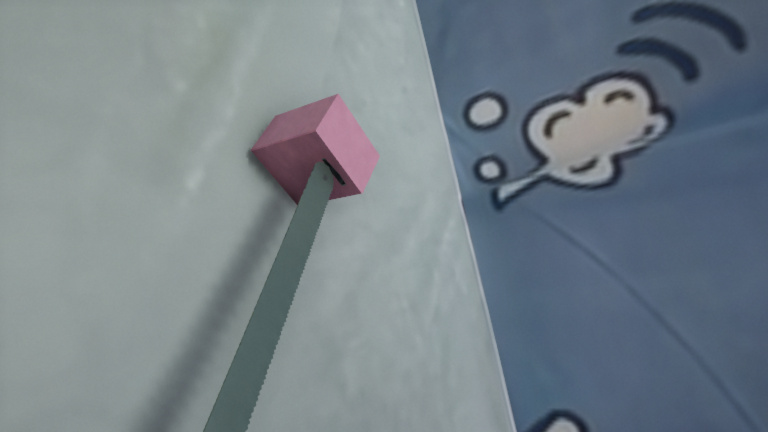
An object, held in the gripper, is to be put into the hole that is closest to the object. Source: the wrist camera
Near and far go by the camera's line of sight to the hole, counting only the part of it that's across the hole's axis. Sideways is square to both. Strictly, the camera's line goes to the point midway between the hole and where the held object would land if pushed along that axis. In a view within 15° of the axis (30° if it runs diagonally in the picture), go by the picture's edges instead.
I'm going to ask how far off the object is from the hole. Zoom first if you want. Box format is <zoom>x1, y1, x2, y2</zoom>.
<zoom>240, 120, 370, 250</zoom>
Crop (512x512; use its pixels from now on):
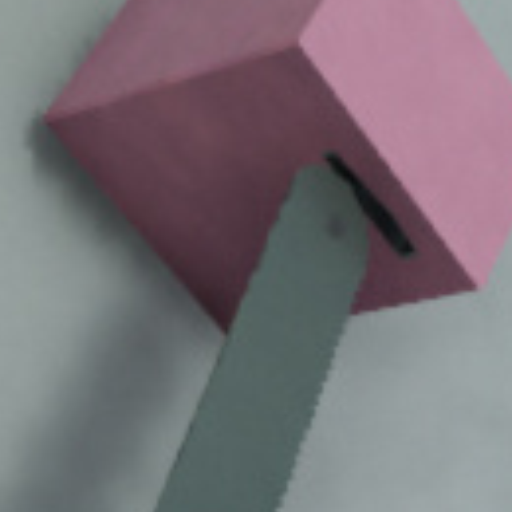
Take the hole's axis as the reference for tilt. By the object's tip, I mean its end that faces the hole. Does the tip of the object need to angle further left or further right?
Further right
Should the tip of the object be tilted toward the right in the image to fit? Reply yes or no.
yes
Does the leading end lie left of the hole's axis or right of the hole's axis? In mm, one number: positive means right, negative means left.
-3.0
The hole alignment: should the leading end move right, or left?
Right
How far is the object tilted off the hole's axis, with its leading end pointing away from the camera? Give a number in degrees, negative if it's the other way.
7
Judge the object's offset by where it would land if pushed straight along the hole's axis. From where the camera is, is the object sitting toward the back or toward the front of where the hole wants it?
front
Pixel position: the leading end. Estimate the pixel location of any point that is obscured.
(346, 184)
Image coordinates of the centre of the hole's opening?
(372, 204)
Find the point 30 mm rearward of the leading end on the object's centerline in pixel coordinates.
(259, 410)
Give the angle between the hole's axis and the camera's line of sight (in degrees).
50°
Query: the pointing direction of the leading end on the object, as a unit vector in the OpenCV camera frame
[0.17, -0.70, 0.69]
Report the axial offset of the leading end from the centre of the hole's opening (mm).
1.2 mm
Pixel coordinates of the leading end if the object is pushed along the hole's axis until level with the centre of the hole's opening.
(351, 176)
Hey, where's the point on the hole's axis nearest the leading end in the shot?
(367, 213)
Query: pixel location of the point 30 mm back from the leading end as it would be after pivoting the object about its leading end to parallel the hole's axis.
(216, 418)
